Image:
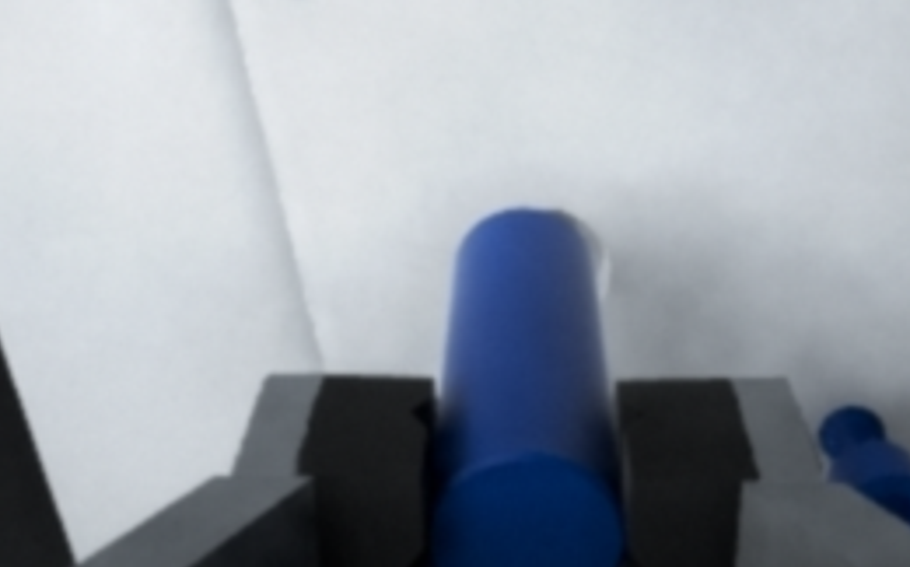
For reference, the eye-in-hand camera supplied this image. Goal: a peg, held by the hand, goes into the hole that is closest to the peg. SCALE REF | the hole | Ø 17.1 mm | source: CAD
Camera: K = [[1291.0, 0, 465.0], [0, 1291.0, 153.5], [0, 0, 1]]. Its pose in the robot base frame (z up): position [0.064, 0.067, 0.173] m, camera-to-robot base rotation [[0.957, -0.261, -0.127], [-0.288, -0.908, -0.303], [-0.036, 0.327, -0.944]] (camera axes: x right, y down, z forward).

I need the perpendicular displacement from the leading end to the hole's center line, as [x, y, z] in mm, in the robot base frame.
[-0.1, -10.9, 0.0]
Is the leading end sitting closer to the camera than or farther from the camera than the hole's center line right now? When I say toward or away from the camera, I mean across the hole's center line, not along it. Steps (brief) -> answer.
Leading end at x=523, y=271, hole at x=544, y=270
Gap along the axis ≈ 23.6 mm
Pushed straight in, it lands at x=522, y=197
Its miss has a component of 73.7 px closer to the camera
Scale that way ≈ 6.96 px/mm
Offset = 73.7 / 6.96 = 10.6 mm
So: closer
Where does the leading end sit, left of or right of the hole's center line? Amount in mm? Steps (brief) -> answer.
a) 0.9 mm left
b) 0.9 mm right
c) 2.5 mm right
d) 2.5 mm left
Leading end at x=523, y=271, hole at x=544, y=270
Gap along the axis ≈ 23.6 mm
Pushed straight in, it lands at x=522, y=197
Its miss has a component of 19.2 px left
Scale that way ≈ 7.54 px/mm
Offset = 19.2 / 7.54 = 2.5 mm
So: d
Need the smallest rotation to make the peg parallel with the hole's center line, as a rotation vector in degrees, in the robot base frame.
[-1, 1, 0]
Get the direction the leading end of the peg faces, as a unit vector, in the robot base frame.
[0.01, 0.02, -1.00]
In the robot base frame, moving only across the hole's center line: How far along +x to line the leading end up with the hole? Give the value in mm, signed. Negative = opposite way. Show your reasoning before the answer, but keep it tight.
Move right ≈ 2.5 mm, along [0.97, -0.24, 0.00]
Move farther from the camera ≈ 10.6 mm, along [-0.24, -0.97, 0.00]
x: 2.5 × 0.97 + 10.6 × -0.24 = -0.1 mm
So: -0.1
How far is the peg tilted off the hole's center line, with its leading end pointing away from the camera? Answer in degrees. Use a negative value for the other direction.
-1
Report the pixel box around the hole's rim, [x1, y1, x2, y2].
[481, 210, 608, 327]
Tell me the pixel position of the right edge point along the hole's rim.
x=609, y=268
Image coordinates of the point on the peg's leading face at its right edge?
x=594, y=269
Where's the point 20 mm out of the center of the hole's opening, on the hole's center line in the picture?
x=548, y=339
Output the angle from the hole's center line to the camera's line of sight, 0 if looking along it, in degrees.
24°
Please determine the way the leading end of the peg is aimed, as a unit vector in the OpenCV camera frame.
[0.04, -0.35, 0.94]
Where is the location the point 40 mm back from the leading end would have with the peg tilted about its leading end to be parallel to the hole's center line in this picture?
x=527, y=465
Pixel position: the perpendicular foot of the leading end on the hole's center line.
x=548, y=353
